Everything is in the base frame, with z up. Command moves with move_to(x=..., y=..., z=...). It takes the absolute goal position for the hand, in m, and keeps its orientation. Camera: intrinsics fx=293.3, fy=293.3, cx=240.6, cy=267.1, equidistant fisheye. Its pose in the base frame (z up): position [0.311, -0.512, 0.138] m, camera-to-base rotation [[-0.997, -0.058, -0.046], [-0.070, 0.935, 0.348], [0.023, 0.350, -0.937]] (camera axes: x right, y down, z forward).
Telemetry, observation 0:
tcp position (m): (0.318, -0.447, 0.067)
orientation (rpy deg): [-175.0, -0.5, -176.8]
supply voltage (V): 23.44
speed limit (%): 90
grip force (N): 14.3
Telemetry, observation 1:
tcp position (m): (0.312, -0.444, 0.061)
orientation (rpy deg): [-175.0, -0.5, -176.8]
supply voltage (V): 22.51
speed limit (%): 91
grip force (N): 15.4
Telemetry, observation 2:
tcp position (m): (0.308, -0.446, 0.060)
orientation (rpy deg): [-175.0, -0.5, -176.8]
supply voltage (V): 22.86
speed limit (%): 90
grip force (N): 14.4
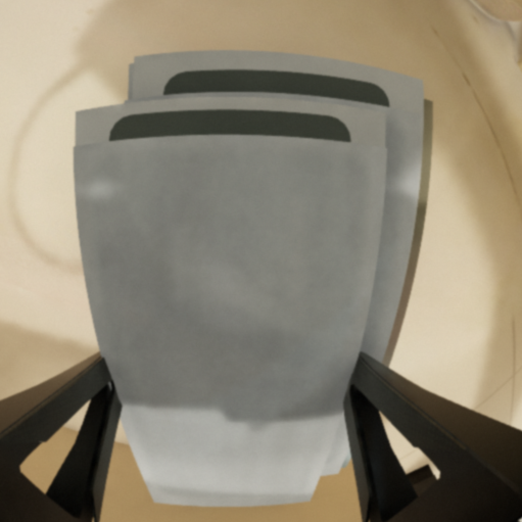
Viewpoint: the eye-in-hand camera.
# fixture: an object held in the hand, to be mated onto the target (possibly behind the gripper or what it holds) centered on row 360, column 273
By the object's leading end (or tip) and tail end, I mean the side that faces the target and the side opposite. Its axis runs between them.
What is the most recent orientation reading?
[-175.0, -0.5, -176.8]
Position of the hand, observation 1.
(0.312, -0.444, 0.061)
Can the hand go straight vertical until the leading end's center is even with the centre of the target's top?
move_to(x=0.308, y=-0.446, z=0.055)
